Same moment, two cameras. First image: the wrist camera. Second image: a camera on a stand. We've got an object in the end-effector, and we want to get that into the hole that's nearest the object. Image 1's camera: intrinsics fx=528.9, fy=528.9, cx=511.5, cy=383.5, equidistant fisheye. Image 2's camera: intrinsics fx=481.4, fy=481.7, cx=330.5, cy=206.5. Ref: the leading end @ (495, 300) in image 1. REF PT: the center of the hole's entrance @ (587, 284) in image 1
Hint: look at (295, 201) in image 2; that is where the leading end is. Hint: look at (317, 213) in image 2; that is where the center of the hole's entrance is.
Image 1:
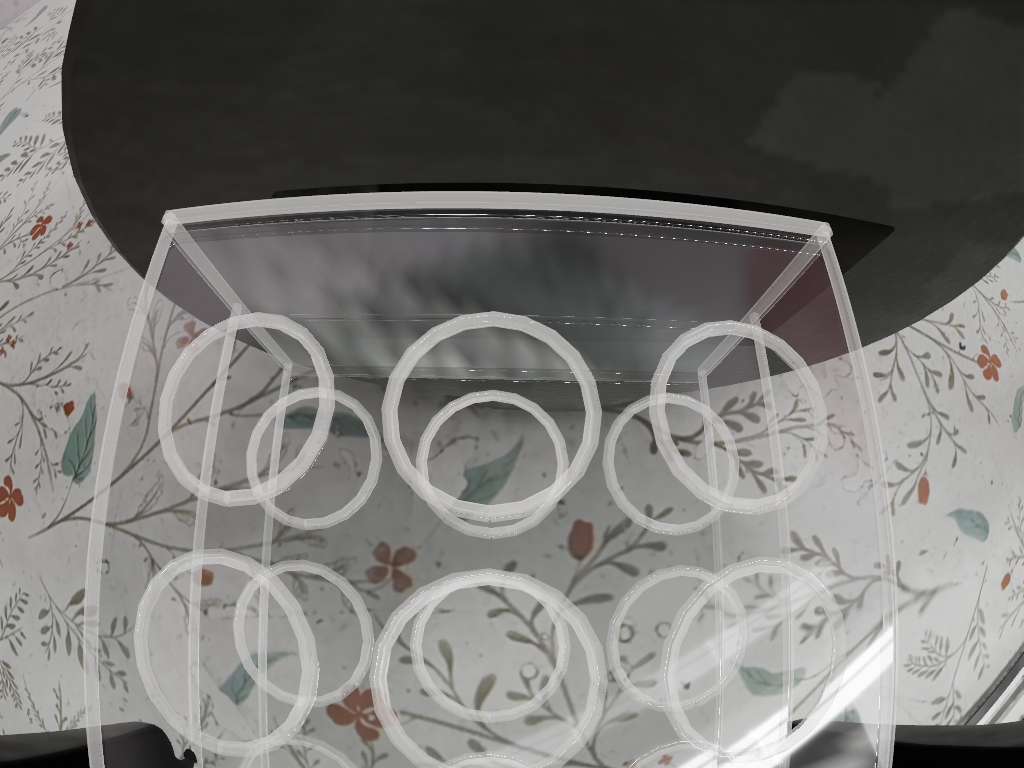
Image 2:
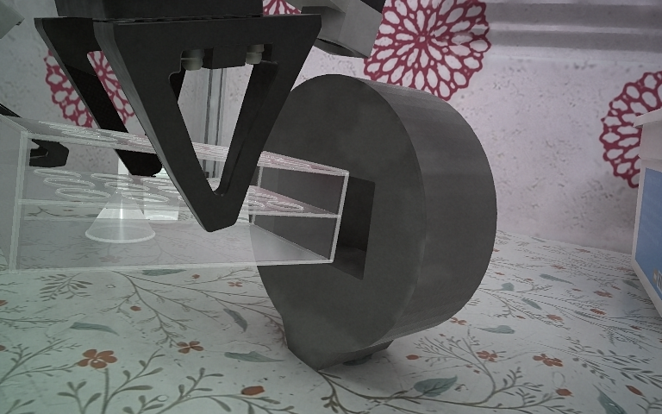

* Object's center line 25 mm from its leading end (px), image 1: (491, 487)
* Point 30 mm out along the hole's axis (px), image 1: (596, 494)
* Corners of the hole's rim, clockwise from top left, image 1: (269, 191), (898, 227), (754, 346), (360, 338)
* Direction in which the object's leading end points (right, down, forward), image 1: [0.01, -0.94, 0.35]
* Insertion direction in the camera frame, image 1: [0.00, -0.96, 0.28]
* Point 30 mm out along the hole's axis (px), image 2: (268, 216)
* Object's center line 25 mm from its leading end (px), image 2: (255, 199)
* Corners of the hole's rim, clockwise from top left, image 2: (279, 158), (375, 182), (362, 280), (272, 238)
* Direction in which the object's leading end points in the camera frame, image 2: [0.76, 0.05, 0.65]
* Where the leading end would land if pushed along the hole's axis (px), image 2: (302, 201)
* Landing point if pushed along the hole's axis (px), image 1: (495, 269)

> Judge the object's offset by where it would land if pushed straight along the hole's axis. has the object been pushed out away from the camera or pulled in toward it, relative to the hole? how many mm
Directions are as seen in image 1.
pulled in toward the camera, 5.1 mm

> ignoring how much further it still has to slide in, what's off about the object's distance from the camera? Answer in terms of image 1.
it's too close

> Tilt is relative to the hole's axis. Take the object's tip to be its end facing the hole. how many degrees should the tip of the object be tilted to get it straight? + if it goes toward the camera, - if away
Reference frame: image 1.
+5°

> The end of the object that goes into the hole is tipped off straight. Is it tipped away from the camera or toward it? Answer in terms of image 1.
away

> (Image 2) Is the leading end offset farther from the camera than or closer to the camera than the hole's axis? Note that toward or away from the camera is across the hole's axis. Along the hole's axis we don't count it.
Farther

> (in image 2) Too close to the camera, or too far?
Too far.
